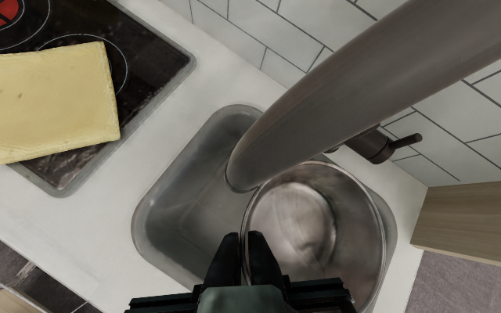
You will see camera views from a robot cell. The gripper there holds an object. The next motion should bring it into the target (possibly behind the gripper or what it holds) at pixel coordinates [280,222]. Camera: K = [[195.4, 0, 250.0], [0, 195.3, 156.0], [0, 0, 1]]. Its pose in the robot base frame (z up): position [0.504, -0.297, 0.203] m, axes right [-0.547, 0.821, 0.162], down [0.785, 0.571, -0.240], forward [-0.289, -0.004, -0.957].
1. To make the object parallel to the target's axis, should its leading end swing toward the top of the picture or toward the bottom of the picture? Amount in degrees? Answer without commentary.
1° down
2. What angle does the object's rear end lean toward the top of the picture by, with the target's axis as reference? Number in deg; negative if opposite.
-1
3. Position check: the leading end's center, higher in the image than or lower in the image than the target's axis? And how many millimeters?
2.9 mm lower
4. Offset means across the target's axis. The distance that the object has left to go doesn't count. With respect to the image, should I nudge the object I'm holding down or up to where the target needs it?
up
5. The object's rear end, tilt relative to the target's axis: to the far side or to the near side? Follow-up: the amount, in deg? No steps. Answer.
4° to the far side
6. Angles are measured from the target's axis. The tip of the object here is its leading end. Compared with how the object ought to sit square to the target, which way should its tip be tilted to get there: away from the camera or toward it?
Away from the camera
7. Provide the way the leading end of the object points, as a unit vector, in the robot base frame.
[0.00, -0.07, -1.00]
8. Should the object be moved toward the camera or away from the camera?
toward the camera
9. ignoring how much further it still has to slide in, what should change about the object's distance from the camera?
make it closer
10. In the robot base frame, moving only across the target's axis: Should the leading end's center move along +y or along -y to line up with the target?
-y
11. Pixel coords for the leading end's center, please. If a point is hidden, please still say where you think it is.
[290, 229]
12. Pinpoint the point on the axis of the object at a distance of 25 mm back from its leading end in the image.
[302, 233]
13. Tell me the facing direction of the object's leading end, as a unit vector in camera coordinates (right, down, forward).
[-0.22, 0.19, 0.96]
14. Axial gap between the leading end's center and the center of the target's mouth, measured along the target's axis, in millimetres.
Unclear from this far: roughly 0 to 12 mm. A closer look would help.
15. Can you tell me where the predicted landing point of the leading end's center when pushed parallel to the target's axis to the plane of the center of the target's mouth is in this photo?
[288, 228]
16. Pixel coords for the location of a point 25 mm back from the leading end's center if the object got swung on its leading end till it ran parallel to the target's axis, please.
[301, 232]
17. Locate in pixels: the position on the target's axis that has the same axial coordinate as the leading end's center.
[281, 223]
